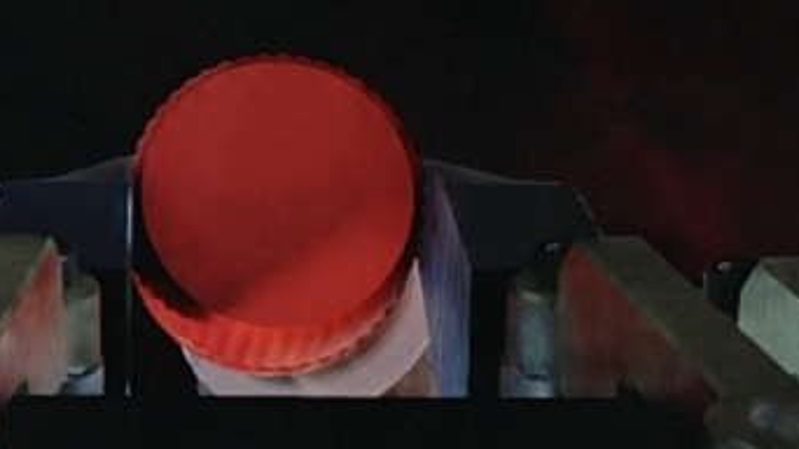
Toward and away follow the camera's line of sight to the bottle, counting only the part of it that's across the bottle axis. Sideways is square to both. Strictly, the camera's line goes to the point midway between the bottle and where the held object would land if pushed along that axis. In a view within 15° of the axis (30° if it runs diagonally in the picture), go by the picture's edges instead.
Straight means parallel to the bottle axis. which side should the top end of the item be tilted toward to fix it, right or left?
left
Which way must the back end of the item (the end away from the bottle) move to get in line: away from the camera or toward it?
Away from the camera
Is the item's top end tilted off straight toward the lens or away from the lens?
Toward the lens, 25.1 degrees.
